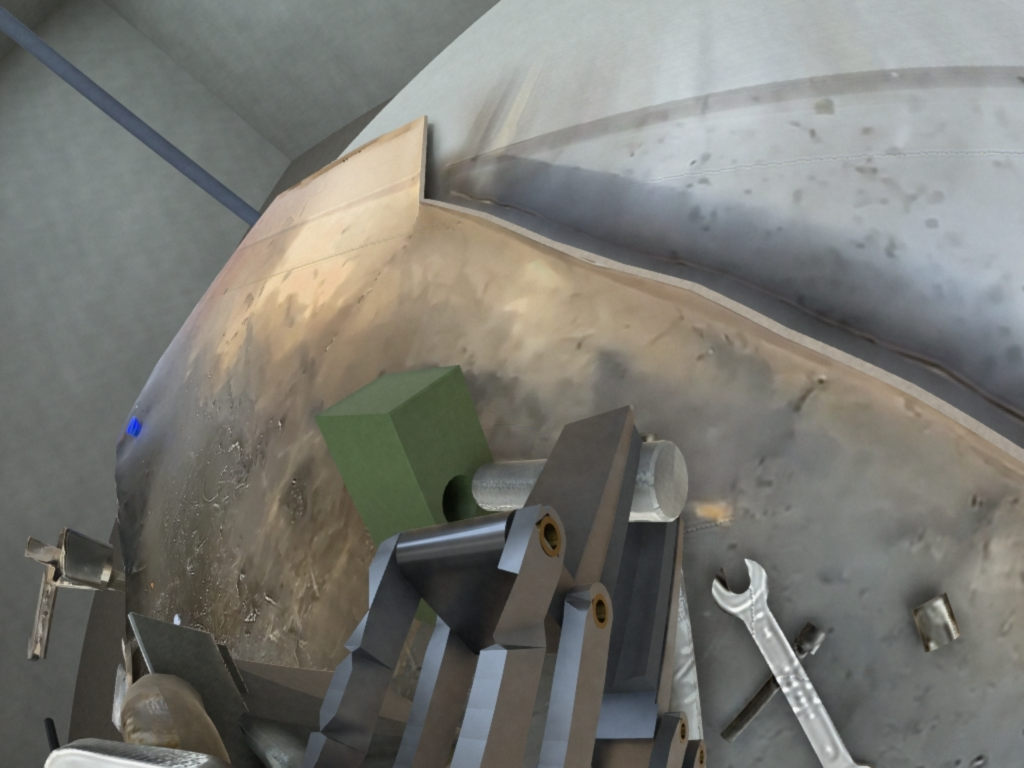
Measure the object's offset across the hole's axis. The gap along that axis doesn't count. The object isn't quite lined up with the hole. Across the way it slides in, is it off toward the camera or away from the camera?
away
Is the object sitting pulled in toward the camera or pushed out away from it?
Pushed out away from the camera, 11.0 mm.
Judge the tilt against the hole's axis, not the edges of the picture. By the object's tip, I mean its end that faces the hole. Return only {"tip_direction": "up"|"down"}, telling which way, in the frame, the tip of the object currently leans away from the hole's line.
{"tip_direction": "down"}
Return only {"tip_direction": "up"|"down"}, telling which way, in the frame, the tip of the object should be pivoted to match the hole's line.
{"tip_direction": "up"}
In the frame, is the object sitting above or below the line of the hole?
Above
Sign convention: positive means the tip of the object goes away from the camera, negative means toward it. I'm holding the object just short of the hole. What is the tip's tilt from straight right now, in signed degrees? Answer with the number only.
10
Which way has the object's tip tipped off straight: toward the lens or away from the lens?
Away from the lens, by 10°.
